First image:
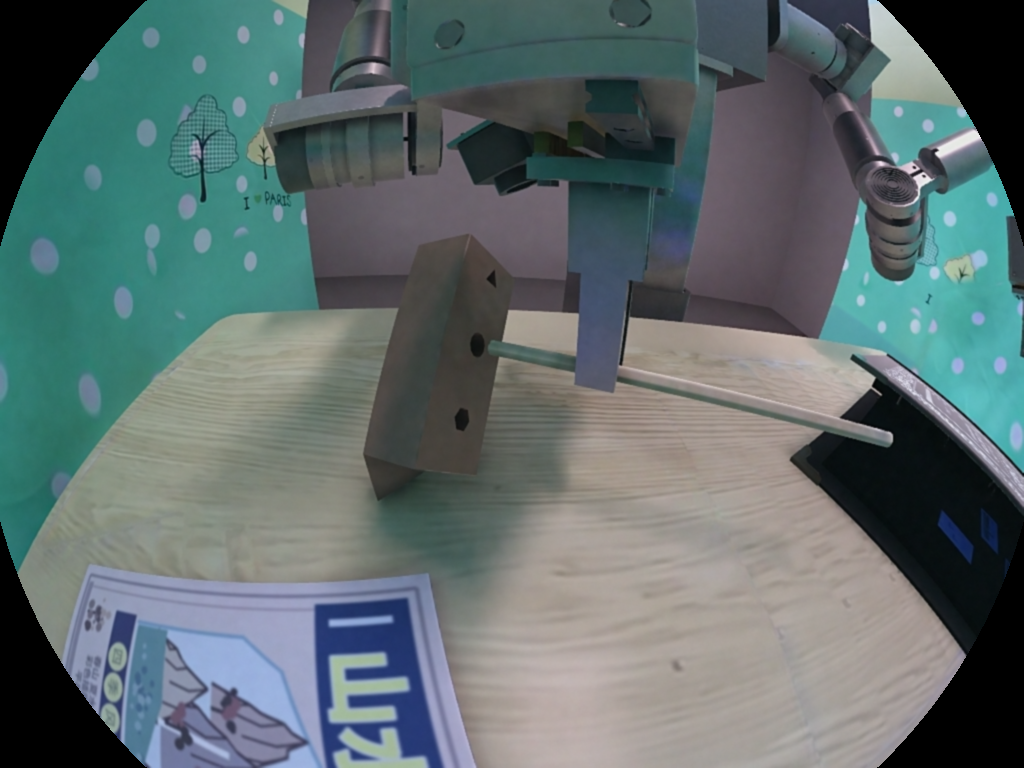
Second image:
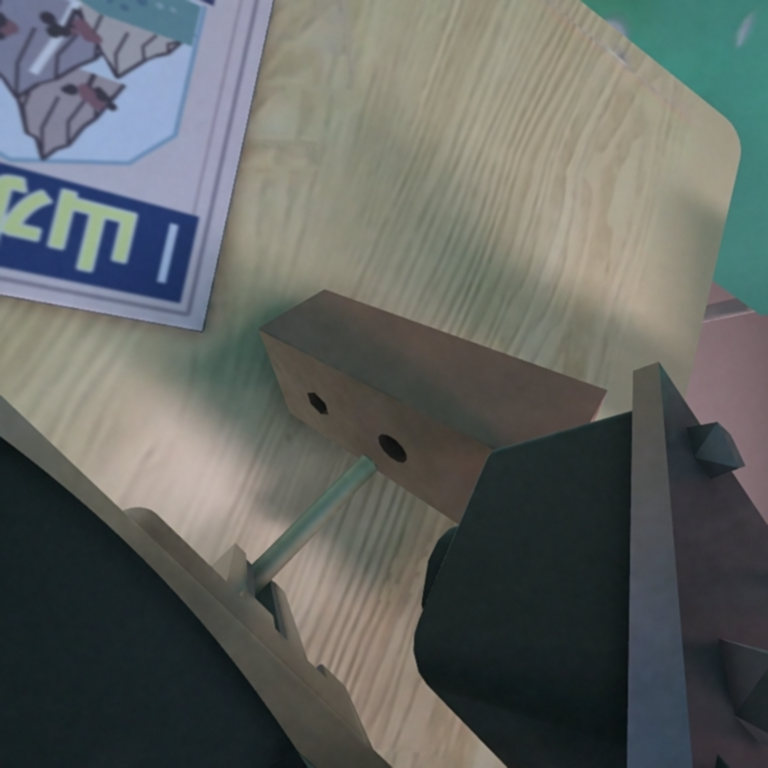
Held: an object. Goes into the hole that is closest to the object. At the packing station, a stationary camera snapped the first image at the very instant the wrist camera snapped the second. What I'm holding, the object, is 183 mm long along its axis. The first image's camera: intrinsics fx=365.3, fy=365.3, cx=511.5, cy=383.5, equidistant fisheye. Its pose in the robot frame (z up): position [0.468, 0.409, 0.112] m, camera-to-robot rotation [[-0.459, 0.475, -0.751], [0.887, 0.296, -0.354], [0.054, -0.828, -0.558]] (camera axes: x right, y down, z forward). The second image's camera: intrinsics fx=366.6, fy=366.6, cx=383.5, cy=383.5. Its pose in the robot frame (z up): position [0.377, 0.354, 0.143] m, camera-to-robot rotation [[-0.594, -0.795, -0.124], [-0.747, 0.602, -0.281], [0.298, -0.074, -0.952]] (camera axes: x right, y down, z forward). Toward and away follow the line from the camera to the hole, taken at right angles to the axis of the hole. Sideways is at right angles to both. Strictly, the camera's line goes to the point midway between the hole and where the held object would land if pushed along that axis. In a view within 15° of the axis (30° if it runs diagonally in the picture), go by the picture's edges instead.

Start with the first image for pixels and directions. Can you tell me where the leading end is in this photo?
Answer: (490, 347)
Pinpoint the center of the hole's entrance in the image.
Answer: (477, 345)
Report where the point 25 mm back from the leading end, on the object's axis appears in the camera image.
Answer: (545, 358)
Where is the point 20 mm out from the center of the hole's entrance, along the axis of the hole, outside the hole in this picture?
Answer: (517, 345)
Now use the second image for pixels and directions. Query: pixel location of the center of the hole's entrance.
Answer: (392, 448)
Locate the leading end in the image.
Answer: (371, 460)
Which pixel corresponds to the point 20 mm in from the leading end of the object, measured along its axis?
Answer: (319, 512)
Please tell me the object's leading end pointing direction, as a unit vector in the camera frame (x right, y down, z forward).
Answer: [0.69, -0.64, 0.33]
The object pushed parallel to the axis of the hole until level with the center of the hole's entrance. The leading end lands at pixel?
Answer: (388, 443)
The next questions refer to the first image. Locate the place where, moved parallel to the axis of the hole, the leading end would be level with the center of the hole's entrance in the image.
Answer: (475, 347)
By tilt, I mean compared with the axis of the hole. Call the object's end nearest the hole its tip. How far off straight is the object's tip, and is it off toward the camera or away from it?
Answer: 8°, toward the camera
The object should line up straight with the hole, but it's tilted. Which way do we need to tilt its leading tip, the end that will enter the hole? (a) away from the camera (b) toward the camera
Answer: a
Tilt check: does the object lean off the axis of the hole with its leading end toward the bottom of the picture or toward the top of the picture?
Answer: Up
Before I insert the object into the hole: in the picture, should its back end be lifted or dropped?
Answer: Lifted
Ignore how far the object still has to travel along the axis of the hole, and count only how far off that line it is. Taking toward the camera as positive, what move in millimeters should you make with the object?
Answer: -1.7 mm
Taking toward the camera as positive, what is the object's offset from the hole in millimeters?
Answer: 1.7 mm
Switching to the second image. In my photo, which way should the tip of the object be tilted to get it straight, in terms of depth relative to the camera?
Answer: Away from the camera
